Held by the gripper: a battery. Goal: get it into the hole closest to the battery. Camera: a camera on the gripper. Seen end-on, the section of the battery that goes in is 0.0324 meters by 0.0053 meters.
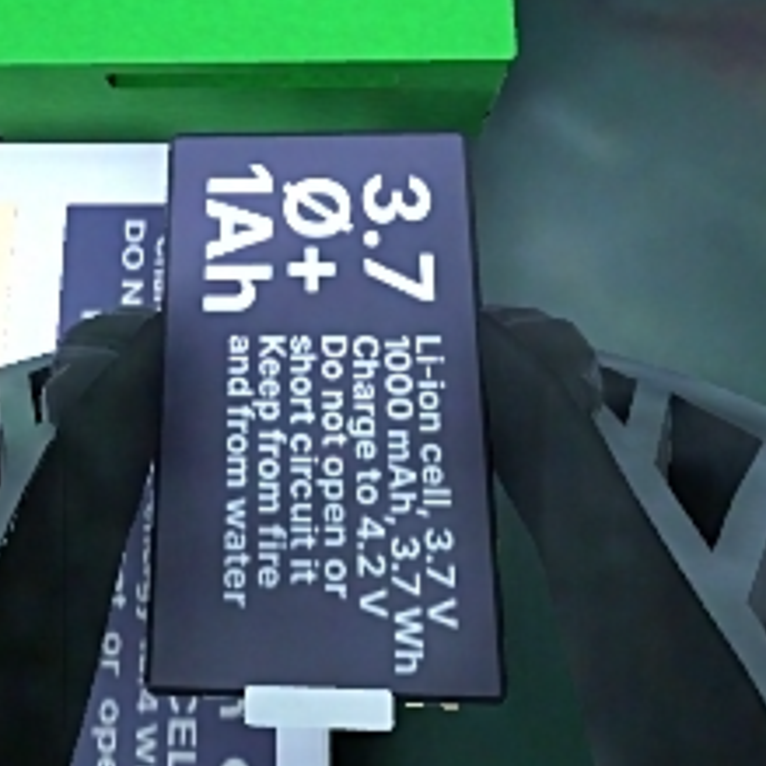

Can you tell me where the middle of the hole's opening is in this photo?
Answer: [250, 80]
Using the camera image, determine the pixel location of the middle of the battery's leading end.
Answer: [317, 135]
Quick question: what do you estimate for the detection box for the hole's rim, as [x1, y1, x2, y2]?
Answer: [102, 71, 397, 89]
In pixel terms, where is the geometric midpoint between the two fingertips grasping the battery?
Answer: [320, 381]
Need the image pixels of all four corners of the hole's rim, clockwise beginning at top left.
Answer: [102, 74], [397, 71], [395, 86], [113, 89]
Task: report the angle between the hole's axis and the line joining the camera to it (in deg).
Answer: 74°
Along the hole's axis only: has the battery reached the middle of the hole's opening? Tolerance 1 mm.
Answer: no
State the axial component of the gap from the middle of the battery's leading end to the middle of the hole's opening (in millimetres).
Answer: 7 mm
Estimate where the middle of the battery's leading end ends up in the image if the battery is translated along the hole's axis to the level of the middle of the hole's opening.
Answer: [317, 69]
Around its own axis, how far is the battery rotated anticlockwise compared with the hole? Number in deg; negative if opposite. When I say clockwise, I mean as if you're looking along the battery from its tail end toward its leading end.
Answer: +1
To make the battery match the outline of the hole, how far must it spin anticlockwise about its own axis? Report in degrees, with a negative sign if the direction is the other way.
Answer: -1
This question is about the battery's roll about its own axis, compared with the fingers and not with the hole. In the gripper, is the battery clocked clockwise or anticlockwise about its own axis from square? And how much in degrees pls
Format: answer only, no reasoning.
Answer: anticlockwise, 2°
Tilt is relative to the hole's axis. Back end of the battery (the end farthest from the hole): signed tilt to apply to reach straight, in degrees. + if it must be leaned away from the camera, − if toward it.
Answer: 3°
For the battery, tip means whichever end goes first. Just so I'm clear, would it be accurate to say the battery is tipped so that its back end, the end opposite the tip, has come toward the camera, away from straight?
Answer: Yes
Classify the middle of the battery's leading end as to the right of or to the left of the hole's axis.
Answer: right
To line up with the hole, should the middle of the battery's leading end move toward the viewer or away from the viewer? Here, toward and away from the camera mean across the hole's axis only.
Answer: away
